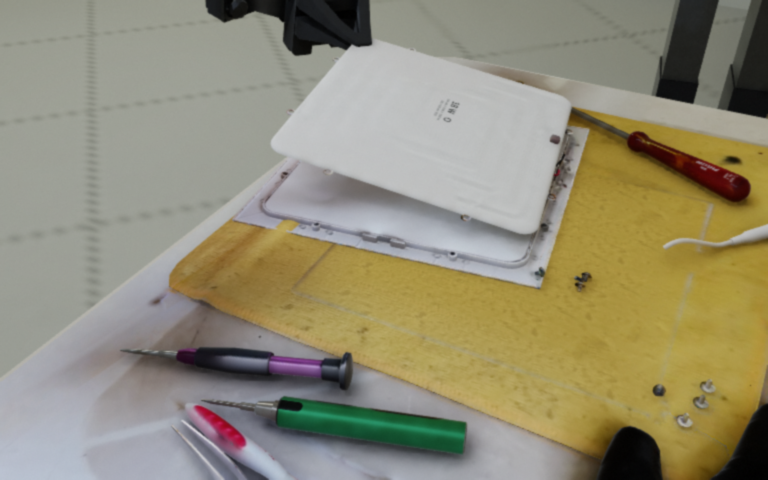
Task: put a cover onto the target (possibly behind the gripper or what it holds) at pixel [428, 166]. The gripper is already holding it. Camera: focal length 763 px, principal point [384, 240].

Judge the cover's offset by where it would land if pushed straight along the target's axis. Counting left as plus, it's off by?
-3.7 mm
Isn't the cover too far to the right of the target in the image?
Yes
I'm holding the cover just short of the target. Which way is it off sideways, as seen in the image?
Right.
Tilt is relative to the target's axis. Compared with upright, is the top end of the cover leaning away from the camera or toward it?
toward
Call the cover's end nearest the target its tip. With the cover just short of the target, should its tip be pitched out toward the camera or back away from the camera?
Out toward the camera
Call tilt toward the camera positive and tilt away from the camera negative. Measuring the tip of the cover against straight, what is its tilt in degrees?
-5°
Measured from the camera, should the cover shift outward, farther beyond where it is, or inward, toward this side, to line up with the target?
Inward
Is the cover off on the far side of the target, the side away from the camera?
Yes
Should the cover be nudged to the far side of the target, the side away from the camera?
No
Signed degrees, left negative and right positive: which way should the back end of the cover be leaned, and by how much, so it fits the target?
-9°
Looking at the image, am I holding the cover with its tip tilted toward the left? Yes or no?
Yes
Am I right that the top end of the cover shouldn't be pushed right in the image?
Yes
